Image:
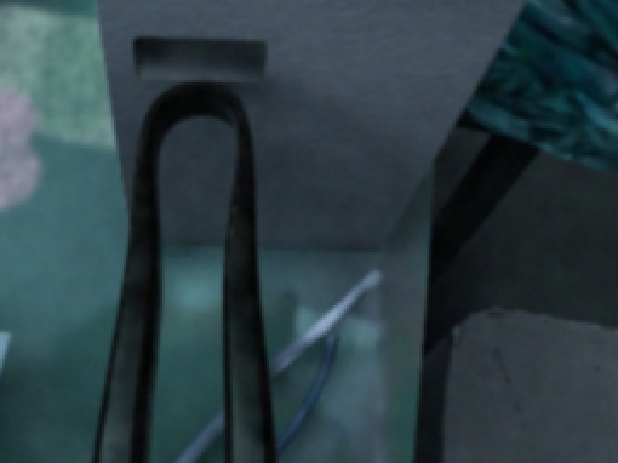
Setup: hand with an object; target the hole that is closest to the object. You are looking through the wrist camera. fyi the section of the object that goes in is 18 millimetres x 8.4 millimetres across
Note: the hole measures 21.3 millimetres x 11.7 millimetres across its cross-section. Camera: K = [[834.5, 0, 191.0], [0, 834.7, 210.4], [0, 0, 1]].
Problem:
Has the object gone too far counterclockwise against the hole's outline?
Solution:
Yes
